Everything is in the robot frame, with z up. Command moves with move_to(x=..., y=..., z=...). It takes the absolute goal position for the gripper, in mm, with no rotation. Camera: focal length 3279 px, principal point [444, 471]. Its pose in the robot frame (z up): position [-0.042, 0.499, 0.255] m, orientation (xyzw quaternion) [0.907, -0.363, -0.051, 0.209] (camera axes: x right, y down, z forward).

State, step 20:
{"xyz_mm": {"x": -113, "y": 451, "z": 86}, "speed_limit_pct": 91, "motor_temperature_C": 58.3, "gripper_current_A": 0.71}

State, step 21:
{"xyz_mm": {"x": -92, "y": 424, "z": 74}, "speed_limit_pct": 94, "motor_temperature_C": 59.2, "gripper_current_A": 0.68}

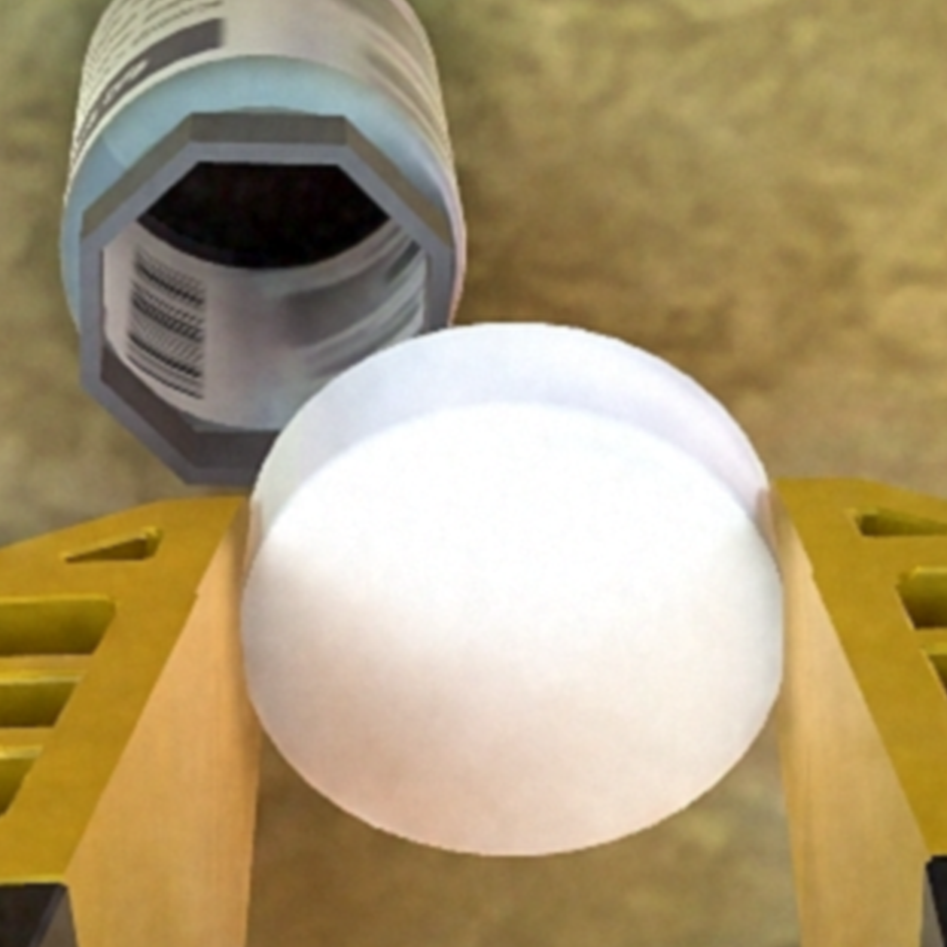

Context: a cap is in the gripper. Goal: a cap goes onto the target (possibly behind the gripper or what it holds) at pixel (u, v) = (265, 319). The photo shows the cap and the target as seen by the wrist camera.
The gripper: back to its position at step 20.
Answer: move_to(x=-113, y=451, z=86)
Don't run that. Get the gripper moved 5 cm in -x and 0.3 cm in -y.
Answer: move_to(x=-142, y=421, z=74)
